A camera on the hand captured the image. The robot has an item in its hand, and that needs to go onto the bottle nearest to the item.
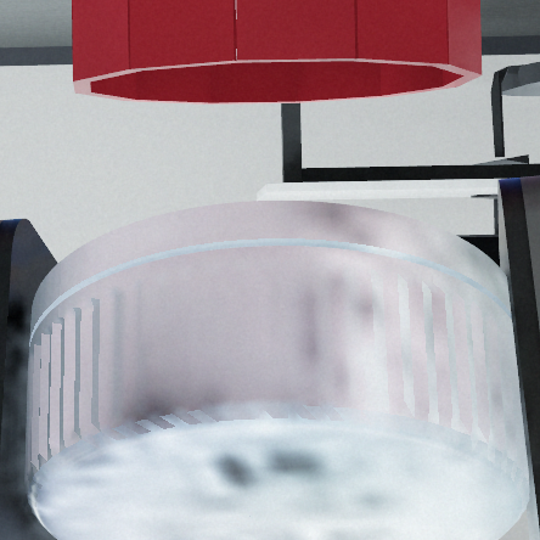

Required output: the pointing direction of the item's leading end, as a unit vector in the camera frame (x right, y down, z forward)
[0.03, -0.85, 0.52]
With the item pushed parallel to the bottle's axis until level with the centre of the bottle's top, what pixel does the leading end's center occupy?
(265, 84)
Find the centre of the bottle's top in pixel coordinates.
(272, 84)
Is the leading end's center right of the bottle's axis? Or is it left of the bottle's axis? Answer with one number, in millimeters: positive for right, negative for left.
-0.5
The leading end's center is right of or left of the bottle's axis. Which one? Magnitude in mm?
left, 0.5 mm
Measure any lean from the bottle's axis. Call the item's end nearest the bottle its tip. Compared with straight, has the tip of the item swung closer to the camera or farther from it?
farther
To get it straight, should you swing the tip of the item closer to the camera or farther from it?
closer
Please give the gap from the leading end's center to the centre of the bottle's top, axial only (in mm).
20.2 mm
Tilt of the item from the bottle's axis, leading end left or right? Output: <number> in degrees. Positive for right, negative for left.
0
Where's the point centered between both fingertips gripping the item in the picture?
(269, 301)
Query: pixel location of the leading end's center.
(270, 324)
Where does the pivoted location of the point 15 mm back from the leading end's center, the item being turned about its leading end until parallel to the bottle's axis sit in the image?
(274, 505)
